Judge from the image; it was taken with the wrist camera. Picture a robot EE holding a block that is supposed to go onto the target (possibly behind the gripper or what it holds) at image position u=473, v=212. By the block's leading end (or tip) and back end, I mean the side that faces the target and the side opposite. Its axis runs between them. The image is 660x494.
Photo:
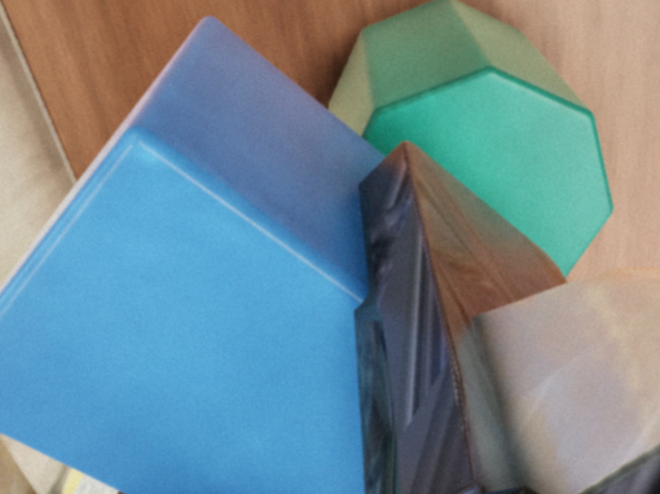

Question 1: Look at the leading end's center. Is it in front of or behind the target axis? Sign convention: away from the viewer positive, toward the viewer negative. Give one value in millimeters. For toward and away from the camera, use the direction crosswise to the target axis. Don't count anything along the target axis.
-5
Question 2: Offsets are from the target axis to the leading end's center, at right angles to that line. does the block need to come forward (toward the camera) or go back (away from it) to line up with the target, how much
back, 5 mm
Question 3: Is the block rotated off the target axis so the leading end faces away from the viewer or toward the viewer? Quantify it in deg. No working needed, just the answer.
0°
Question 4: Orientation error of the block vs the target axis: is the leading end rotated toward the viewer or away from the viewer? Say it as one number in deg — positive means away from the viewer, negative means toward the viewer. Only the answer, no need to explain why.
0
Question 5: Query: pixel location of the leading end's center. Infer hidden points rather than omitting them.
(345, 274)
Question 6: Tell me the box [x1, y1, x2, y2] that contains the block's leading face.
[54, 8, 600, 451]
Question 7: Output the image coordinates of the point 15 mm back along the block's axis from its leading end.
(347, 360)
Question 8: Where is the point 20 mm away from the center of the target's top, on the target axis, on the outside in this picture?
(505, 299)
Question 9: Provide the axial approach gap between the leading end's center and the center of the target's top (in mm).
16
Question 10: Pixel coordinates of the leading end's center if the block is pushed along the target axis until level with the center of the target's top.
(343, 207)
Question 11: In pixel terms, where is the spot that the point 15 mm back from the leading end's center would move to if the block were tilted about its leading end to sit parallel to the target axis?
(349, 361)
